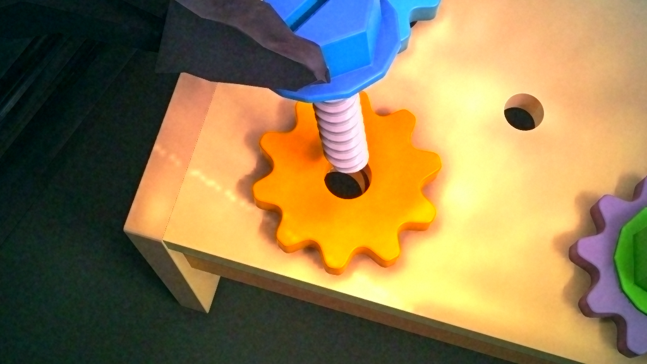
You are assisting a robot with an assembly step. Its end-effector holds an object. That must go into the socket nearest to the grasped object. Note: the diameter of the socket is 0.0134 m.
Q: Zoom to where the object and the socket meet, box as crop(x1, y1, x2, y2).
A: crop(200, 60, 440, 300)
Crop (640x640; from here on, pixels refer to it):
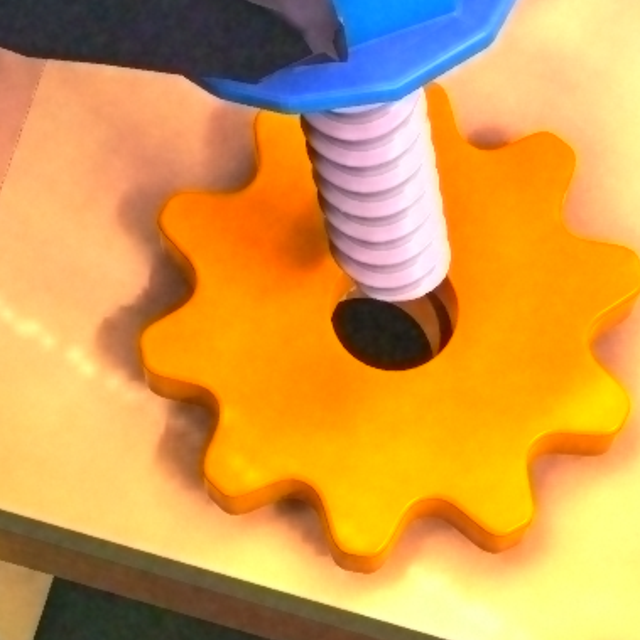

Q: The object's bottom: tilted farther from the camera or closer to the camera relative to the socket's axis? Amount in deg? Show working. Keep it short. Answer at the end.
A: Bottom at [397, 260]
30 mm back along its center line: [361, 74]
If it were straight, that would be at [410, 153]
The difference has a component of 78.0 px farther from the camera
At about 10.47 px/mm, that's 78.0 / 10.47 = 7.4 mm
Its tail end leans asin(7.4 / 30) = 14° that way, so its bottom points closer to the camera
=> Closer, 14°

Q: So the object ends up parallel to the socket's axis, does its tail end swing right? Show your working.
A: Bottom at [397, 260]
30 mm back along its center line: [361, 74]
If it were straight, that would be at [410, 153]
The difference has a component of 58.8 px left
At about 11.28 px/mm, that's 58.8 / 11.28 = 5.2 mm
Its tail end leans asin(5.2 / 30) = 10° that way, so its bottom points right
=> Yes

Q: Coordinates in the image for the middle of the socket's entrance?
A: [393, 309]

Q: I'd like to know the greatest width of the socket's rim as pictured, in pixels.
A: 128 px

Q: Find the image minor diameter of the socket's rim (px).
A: 120 px

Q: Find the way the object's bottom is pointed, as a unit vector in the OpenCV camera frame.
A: [0.13, 0.53, 0.84]

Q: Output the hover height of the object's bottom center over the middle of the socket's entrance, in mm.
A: 16.1 mm

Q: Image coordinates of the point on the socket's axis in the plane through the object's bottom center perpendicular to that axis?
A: [399, 261]

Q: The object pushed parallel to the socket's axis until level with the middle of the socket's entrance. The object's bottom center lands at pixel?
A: [391, 309]
